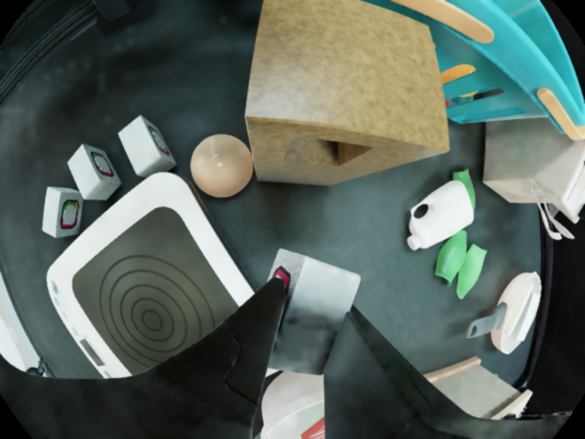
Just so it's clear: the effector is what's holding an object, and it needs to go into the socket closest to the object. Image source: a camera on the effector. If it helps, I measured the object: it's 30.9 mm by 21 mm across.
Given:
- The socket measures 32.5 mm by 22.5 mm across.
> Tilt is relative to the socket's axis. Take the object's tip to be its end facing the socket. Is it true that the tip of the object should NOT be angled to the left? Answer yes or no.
no

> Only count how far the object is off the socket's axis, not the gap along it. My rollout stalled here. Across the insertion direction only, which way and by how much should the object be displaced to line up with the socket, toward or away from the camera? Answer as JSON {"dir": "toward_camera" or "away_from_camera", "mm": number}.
{"dir": "toward_camera", "mm": 5}

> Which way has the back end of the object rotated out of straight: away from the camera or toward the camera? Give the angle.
Toward the camera, 13.2°

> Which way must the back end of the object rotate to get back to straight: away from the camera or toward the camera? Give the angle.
Away from the camera, 13.2°

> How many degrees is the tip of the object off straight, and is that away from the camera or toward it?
13.2°, away from the camera
